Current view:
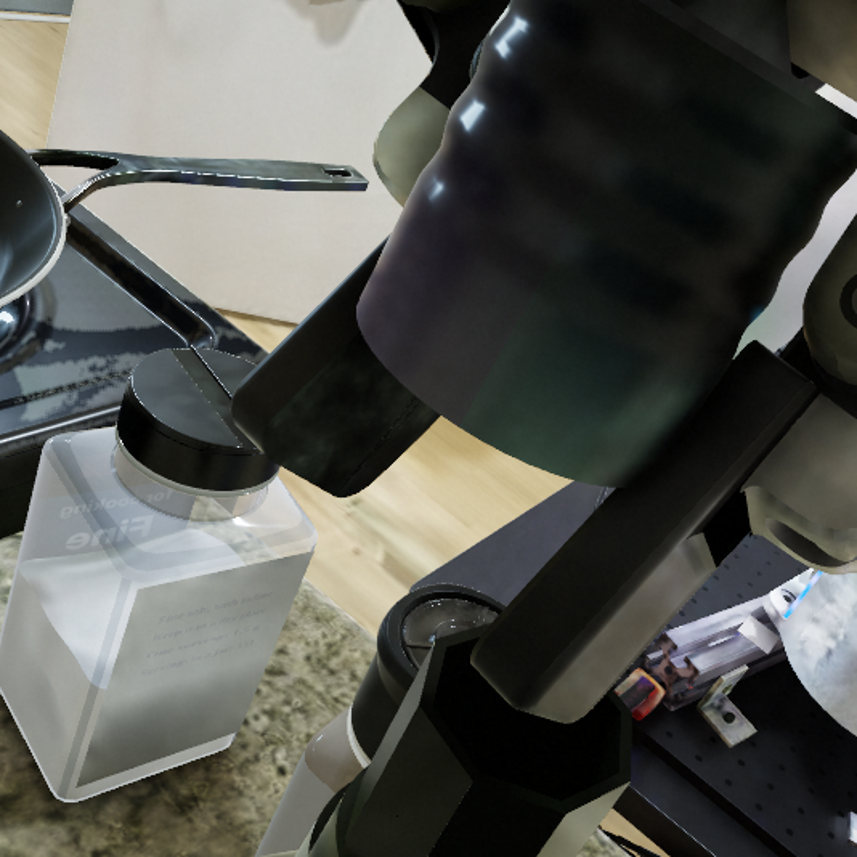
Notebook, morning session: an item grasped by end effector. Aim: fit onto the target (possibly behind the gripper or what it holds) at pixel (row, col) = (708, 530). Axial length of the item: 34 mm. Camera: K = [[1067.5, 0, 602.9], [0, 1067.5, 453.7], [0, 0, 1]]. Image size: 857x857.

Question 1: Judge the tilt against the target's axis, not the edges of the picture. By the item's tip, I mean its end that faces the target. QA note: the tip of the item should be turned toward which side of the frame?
Right

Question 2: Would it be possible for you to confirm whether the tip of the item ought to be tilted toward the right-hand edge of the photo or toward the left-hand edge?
It ought to be tilted toward the right-hand edge.

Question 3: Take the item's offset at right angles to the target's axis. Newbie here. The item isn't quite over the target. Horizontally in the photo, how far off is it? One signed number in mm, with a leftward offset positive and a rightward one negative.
+17.0 mm

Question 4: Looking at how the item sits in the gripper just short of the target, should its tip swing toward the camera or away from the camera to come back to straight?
Its tip should swing 8° away from the camera.
